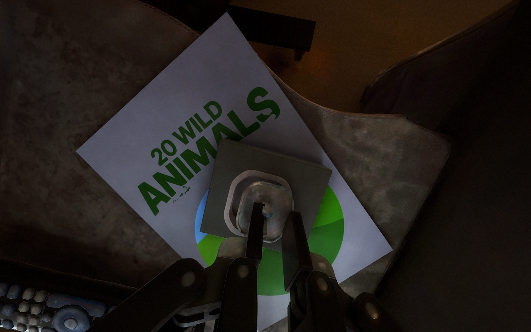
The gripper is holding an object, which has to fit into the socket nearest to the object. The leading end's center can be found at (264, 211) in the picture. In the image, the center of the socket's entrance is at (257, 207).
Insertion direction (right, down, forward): [0.00, -0.20, 0.98]
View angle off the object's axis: 27°
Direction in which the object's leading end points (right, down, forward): [0.00, -0.21, 0.98]
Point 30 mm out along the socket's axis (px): (255, 231)
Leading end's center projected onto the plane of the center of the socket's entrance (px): (264, 206)
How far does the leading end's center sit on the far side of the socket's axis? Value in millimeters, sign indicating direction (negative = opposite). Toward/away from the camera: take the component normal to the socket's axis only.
-1
